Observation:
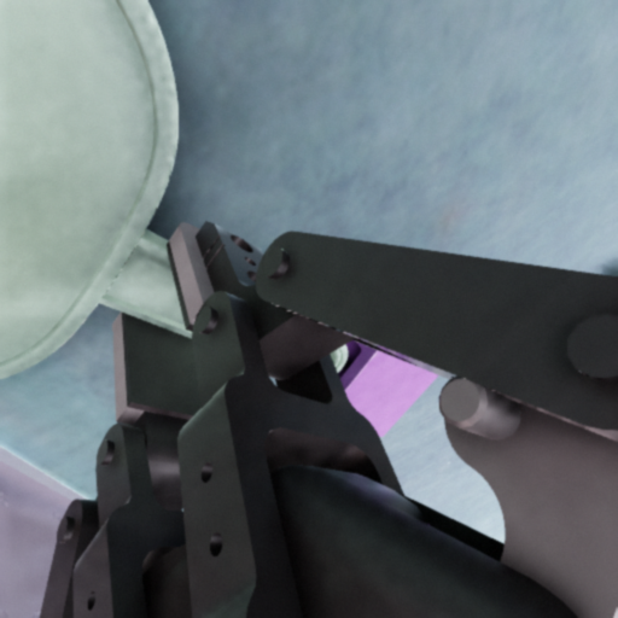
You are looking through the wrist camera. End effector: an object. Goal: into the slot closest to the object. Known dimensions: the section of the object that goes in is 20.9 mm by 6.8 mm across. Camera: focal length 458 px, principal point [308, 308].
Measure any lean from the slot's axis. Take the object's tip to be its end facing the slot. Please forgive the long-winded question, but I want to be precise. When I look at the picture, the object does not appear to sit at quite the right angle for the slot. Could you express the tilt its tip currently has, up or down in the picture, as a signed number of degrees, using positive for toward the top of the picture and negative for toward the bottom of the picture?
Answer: -12°
